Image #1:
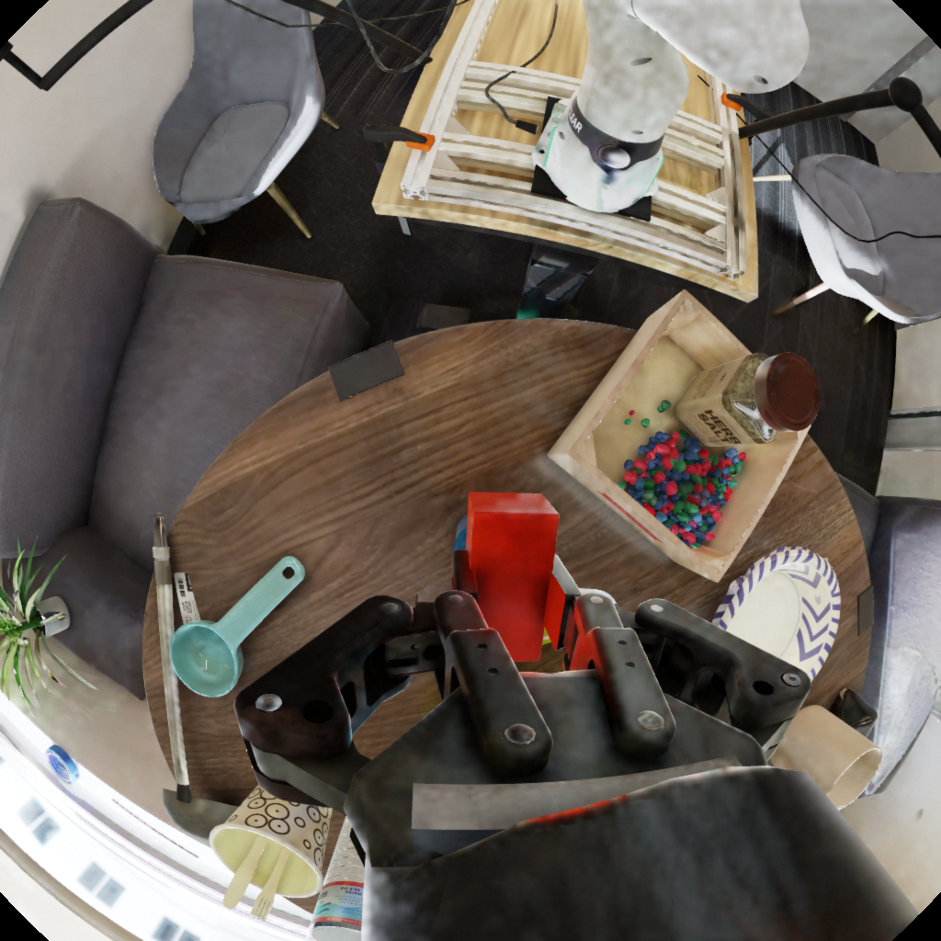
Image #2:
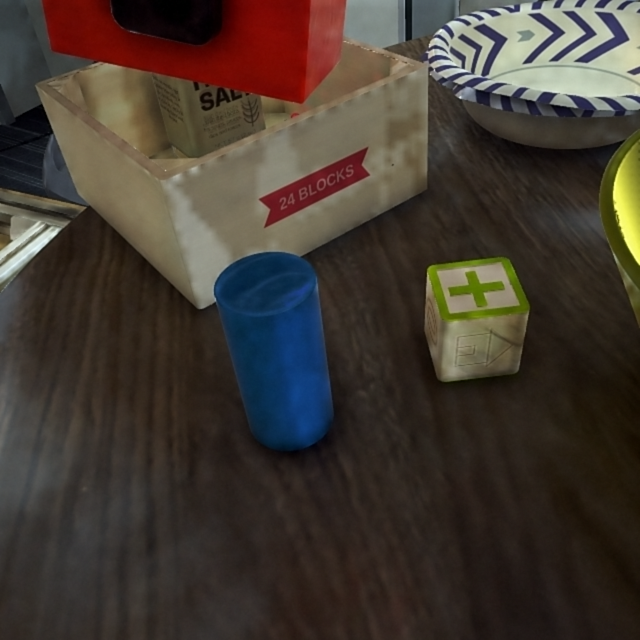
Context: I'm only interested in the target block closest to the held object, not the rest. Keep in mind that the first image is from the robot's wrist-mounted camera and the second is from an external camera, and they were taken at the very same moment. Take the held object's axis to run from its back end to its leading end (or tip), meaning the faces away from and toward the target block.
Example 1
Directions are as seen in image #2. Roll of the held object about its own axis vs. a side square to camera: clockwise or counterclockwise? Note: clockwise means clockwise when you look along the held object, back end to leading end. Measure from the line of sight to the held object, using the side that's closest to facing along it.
clockwise

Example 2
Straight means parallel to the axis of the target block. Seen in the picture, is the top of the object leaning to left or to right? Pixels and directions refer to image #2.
right

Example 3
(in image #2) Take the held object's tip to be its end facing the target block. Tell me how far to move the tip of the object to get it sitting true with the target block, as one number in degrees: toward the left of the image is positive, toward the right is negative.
-10°

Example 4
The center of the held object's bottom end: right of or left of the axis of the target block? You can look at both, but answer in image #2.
left

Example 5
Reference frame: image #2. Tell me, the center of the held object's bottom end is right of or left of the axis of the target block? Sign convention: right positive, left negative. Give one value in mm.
-5

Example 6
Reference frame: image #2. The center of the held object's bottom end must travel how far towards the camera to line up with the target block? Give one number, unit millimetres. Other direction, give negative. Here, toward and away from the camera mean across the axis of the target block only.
10

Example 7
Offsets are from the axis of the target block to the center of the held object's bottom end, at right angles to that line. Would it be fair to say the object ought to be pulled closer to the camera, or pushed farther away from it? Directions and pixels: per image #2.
pulled
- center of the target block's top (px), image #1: x=480, y=550
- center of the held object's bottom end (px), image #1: x=500, y=561
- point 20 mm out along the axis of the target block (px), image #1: x=481, y=558
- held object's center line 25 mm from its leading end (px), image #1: x=509, y=588
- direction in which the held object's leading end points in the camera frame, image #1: [-0.07, -0.20, 0.98]
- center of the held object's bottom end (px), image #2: x=200, y=57
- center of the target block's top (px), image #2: x=264, y=281
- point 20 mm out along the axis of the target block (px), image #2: x=253, y=223
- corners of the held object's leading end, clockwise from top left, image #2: x=48, y=52, x=117, y=17, x=341, y=61, x=302, y=106
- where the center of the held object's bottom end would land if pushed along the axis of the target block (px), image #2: x=244, y=265
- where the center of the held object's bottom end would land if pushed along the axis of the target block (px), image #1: x=492, y=535

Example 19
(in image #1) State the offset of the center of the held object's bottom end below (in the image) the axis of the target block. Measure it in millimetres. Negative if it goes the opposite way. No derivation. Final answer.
-8

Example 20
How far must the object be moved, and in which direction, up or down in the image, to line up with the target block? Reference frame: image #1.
8 mm down

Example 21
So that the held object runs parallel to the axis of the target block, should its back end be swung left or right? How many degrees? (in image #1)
left, 4°

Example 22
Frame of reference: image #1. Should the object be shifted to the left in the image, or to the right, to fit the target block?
It should be shifted to the left.
